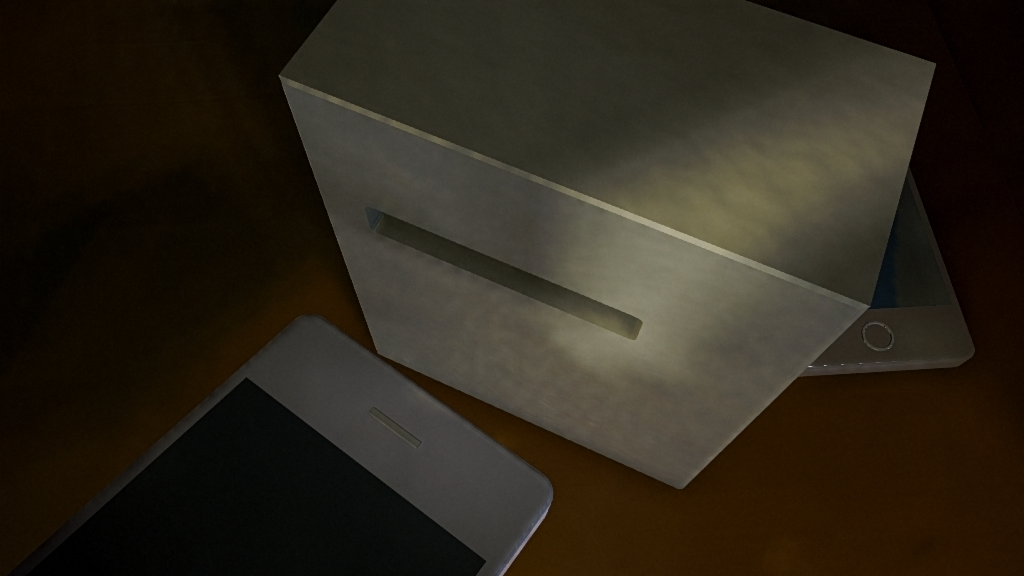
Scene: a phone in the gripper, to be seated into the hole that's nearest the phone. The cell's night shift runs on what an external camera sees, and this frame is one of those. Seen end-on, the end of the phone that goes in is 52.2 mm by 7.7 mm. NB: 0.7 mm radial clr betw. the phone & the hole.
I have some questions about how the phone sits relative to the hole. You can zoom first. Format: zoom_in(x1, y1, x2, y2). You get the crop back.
zoom_in(190, 46, 720, 576)
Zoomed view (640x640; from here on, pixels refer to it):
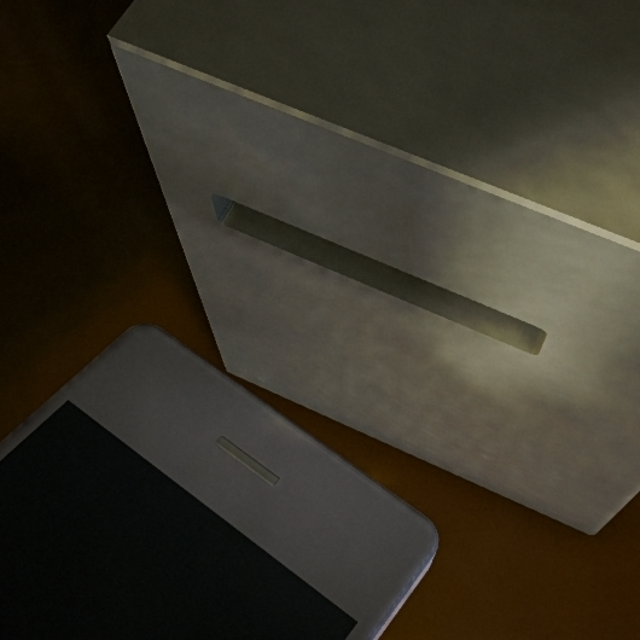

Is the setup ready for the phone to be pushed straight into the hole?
No. Tilt the phone's tail end 14 deg right and 7 deg away from the camera, pivoting on its leading end. Then push it straight in.
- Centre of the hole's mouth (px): x=373, y=273
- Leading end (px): x=290, y=428
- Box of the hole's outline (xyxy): [209, 191, 548, 356]
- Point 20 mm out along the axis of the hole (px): x=312, y=388
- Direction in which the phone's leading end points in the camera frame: [0.58, -0.63, 0.51]
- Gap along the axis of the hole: 26 mm
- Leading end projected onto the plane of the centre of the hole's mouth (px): x=372, y=273
